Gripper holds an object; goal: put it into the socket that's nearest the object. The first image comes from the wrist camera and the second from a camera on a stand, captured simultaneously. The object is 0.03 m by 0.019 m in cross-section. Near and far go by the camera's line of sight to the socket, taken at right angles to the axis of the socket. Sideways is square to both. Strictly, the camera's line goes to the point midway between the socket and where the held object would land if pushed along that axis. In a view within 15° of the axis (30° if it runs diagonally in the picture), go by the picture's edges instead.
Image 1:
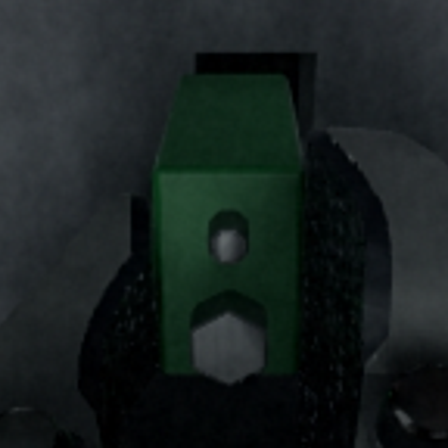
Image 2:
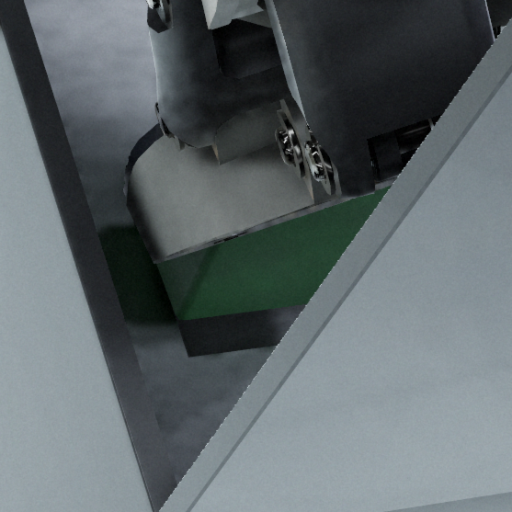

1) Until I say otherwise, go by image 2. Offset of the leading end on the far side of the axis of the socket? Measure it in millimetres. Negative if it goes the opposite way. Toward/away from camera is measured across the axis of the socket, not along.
1.1
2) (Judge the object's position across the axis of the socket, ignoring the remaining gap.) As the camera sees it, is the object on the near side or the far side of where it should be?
the far side
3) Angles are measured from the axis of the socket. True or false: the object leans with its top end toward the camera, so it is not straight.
False
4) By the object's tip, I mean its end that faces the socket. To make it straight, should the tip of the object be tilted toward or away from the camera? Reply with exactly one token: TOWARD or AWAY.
AWAY
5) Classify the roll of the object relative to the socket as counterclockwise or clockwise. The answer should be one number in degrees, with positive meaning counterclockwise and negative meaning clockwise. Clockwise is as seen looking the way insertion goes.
1.0
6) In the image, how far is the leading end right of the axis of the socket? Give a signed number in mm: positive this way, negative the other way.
-4.1
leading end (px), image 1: (233, 155)
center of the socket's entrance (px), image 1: (253, 140)
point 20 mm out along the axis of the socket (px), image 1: (261, 182)
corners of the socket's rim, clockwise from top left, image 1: (193, 51), (317, 51), (308, 222), (194, 223)
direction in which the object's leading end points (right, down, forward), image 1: [0.02, -0.40, 0.92]
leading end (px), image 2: (249, 259)
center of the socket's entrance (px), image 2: (269, 281)
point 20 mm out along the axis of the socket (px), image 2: (308, 210)
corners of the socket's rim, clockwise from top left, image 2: (146, 232), (348, 208), (391, 330), (187, 358)
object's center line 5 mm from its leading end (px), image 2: (259, 240)
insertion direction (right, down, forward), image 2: [-0.32, 0.50, 0.80]
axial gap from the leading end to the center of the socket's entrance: 1.0 mm
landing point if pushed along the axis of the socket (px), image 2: (247, 262)
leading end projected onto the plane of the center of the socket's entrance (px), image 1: (233, 153)
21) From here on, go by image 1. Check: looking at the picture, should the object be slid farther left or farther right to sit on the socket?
Farther right
